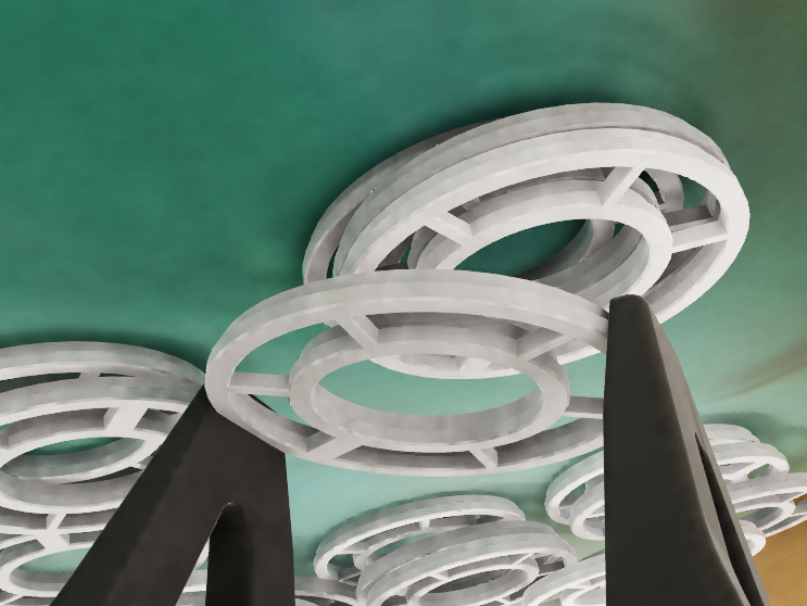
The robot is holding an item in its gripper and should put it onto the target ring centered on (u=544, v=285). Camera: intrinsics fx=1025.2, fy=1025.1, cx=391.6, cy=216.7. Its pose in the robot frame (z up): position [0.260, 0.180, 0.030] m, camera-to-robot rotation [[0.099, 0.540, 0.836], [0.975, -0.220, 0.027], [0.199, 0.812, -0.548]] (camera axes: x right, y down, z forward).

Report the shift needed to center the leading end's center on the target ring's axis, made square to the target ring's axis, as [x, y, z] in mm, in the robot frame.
[0.0, 16.8, 0.0]
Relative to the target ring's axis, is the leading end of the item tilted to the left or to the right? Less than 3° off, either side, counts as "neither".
Right
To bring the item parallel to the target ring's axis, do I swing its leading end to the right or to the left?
Left
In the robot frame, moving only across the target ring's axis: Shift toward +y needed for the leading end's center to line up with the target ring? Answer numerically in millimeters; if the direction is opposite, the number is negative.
16.8
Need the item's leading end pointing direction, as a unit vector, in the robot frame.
[0.00, 0.23, -0.97]
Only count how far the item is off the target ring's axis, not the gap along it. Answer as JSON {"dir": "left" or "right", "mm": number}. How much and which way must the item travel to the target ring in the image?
{"dir": "right", "mm": 16.7}
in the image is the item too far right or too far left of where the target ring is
too far left
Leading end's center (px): x=428, y=370
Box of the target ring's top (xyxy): [338, 153, 749, 383]
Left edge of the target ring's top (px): x=342, y=342
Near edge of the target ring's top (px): x=525, y=168
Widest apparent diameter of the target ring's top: 428 px
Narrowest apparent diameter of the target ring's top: 198 px
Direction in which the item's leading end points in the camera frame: [0.03, -0.84, 0.54]
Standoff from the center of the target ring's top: 7.7 mm
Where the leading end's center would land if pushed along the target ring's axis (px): x=414, y=315
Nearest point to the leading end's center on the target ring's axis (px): x=562, y=339
